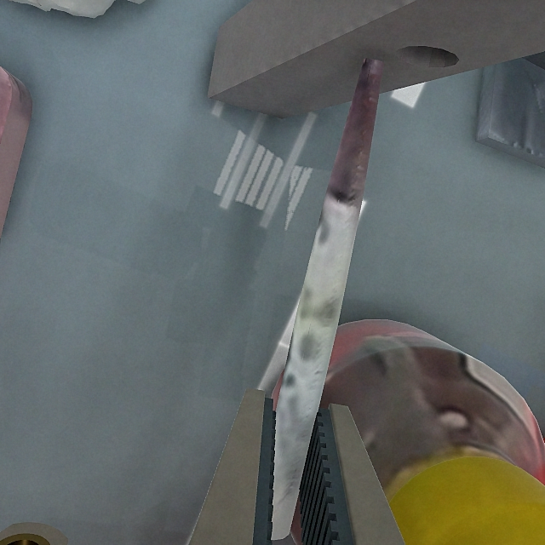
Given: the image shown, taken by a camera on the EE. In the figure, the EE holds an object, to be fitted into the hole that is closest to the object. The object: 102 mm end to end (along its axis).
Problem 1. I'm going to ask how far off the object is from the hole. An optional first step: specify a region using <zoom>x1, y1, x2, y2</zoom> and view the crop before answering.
<zoom>270, 0, 500, 230</zoom>
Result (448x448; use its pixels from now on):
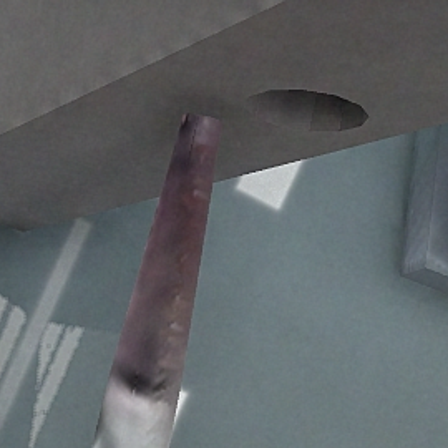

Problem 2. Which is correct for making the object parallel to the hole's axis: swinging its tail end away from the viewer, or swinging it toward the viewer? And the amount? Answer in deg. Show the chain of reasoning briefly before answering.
If it were straight, the object would be seen about 72° from end-on
It's seen about 80° from end-on
Its tail end leans 80 - 72 = 8° away from the viewer, so its leading end points toward the viewer
Answer: Toward, 8 degrees

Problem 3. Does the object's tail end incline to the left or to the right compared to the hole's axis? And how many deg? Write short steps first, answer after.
Leading end at (202, 118)
20 mm back along its center line: (156, 328)
If it were straight, that would be at (163, 327)
The difference has a component of 8.0 px to the left
At about 10.24 px/mm, that's 8.0 / 10.24 = 0.8 mm
Its tail end leans asin(0.8 / 20) = 2° that way, so its leading end points to the right
Answer: Left, 2 degrees

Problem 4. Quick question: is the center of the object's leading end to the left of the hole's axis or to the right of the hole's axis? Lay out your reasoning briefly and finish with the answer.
Leading end at (202, 118), hole at (305, 111)
Gap along the axis ≈ 1.3 mm
Pushed straight in, it lands at (205, 104)
Its miss has a component of 99.8 px to the left
Scale that way ≈ 10.8 px/mm
Offset = 99.8 / 10.8 = 9.2 mm
Answer: Left

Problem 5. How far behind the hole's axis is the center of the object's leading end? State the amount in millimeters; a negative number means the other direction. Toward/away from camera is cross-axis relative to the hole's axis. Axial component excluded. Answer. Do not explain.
1.4

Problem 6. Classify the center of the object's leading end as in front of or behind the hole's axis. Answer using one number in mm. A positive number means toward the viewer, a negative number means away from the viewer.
-1.4

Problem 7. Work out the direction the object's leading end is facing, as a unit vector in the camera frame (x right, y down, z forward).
[0.19, -0.96, -0.22]

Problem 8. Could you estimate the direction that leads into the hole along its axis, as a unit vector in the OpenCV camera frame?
[0.18, -0.98, -0.07]

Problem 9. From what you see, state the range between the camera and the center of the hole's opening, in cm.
10.9 cm
